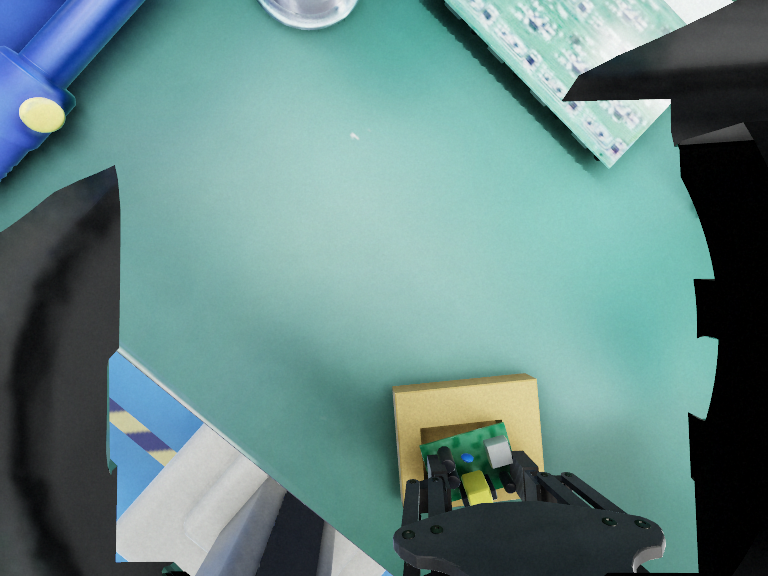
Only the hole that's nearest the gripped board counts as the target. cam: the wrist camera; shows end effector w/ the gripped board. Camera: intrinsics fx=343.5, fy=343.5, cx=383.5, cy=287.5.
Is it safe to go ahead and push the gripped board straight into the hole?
Not yet. Tilt the gripped board's rear end 5 deg to the right and 5 deg toward the top of the picture, pivoting on its leading end. Turn it 12 deg clockwise, as seen from its rear end. Then slide it straight in.
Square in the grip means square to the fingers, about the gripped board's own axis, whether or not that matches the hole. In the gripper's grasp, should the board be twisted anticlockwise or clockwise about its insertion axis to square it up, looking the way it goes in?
Clockwise
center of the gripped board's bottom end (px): (469, 463)
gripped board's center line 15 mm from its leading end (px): (476, 480)
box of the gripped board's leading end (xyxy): [419, 421, 520, 504]
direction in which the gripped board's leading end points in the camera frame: [0.01, -0.08, 1.00]
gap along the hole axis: 9.4 mm
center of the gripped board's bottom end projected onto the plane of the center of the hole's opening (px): (464, 455)
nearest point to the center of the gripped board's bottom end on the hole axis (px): (469, 463)
